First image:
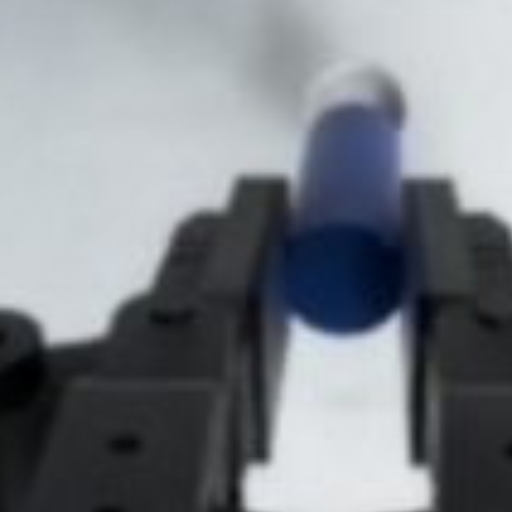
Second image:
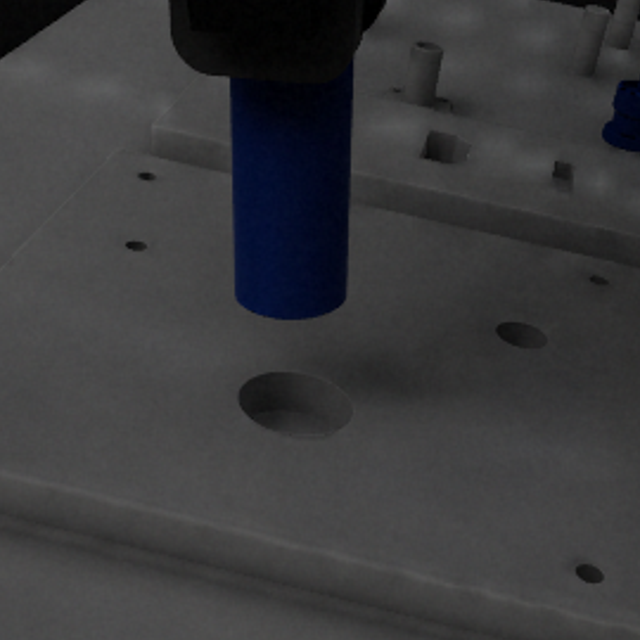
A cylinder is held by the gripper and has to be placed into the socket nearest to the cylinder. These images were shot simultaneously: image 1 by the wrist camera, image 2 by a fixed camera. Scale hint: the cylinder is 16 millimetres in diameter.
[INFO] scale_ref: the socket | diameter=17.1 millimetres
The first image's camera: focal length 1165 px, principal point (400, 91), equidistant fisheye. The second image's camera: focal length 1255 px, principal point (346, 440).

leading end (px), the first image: (353, 147)
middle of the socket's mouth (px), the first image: (355, 109)
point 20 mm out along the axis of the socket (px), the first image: (355, 131)
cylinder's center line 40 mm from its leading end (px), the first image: (344, 252)
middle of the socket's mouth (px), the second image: (296, 402)
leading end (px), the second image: (290, 296)
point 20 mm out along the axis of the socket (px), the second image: (315, 284)
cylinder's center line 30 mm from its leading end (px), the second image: (291, 87)
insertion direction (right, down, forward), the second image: [-0.16, 0.81, 0.56]
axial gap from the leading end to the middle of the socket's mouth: 1.71 cm
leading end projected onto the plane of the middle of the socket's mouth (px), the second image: (275, 396)
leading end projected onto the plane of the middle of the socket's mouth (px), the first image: (353, 127)

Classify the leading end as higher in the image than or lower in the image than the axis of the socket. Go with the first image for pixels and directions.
lower

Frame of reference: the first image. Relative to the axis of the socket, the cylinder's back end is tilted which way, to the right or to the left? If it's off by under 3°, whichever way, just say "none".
none

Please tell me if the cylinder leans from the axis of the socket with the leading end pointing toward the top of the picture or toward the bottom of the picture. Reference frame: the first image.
up

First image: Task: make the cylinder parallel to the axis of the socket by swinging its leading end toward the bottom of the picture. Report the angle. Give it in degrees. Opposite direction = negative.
+8
